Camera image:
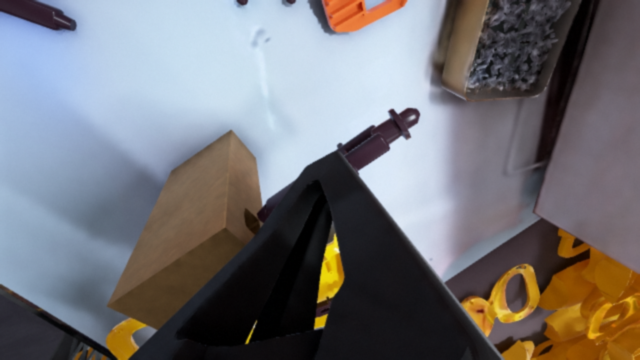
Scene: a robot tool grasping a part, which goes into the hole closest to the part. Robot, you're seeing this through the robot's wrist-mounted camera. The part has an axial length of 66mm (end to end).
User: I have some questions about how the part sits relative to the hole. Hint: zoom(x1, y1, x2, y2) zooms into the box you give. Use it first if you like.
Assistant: zoom(210, 180, 310, 280)
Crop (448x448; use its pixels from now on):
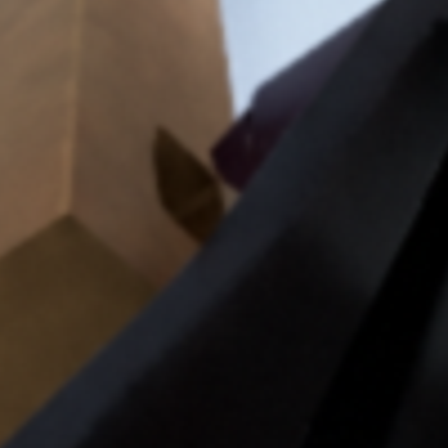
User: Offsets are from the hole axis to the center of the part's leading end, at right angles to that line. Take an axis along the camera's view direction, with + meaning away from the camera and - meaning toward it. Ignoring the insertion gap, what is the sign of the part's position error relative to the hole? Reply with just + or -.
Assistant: -
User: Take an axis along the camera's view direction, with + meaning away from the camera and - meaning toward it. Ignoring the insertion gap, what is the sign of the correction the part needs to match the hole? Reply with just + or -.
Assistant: +
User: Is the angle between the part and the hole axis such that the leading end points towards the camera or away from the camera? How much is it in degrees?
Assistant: 11° away
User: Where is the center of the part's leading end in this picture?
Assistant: (233, 169)
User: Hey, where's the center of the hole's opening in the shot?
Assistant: (192, 193)
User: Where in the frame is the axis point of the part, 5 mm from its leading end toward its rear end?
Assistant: (278, 139)
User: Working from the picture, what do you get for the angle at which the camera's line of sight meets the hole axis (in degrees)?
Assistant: 70
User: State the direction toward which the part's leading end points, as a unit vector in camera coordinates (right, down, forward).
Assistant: [-0.80, 0.54, 0.25]
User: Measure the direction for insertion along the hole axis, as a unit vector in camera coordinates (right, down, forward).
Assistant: [-0.83, 0.55, 0.06]
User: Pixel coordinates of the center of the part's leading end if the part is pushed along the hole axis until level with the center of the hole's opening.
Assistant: (186, 200)
